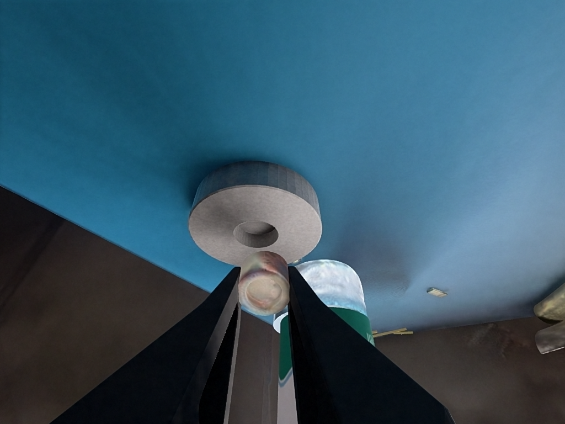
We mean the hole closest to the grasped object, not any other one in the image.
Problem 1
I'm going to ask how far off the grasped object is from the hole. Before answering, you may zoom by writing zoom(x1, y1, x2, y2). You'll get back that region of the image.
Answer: zoom(190, 200, 330, 340)
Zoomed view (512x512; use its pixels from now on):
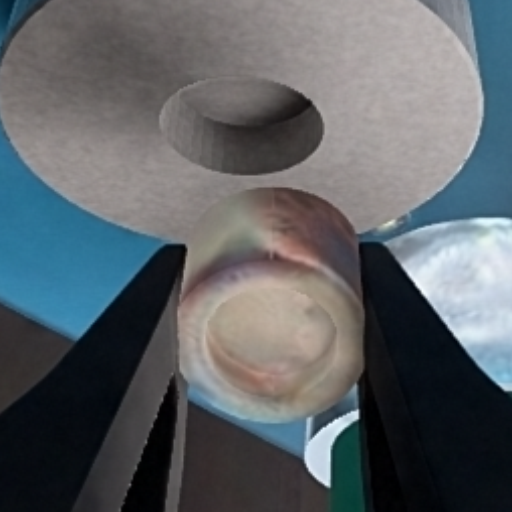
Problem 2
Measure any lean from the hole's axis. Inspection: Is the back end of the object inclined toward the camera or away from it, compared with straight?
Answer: The back end is inclined 23° toward the camera.
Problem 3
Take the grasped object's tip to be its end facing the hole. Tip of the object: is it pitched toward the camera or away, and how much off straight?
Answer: Away, 23°
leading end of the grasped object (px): [273, 259]
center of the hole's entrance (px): [241, 128]
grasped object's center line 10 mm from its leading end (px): [271, 313]
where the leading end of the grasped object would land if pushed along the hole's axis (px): [278, 132]
